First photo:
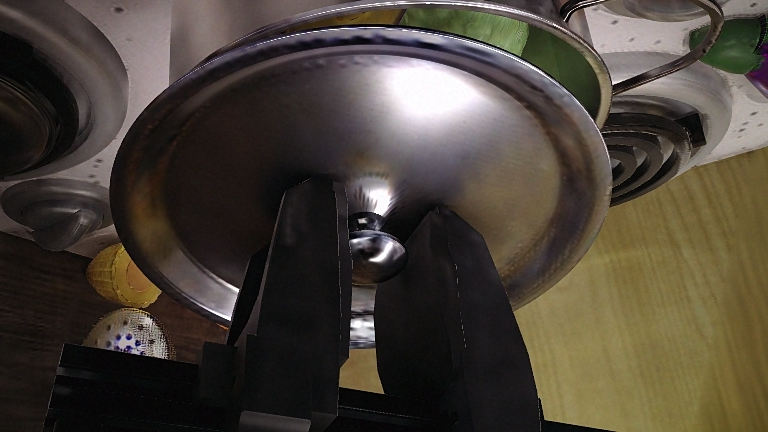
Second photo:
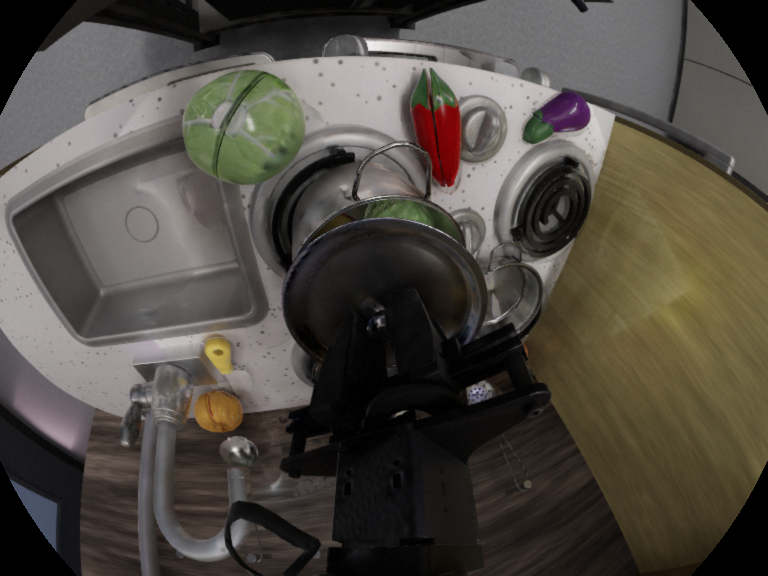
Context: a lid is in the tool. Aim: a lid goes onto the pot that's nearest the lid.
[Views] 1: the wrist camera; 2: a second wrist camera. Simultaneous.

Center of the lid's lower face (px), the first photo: (363, 206)
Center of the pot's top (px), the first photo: (388, 143)
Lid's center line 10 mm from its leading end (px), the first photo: (365, 245)
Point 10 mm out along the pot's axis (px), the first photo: (392, 186)
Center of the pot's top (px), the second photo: (384, 282)
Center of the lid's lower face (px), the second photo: (384, 310)
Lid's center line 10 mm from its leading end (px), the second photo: (384, 324)
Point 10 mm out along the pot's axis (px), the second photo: (389, 295)
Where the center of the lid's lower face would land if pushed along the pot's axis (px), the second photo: (377, 291)
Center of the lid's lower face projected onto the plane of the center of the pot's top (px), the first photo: (358, 145)
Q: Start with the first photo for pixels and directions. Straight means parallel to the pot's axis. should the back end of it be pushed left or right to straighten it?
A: right
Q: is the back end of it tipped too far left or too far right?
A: left
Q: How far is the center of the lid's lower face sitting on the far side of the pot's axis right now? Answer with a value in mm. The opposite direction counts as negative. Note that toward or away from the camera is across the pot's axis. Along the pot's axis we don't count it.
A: -1
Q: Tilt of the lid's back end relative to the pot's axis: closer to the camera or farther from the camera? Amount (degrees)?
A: 17 degrees closer
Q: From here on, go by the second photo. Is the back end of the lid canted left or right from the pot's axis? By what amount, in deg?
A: 13 degrees left
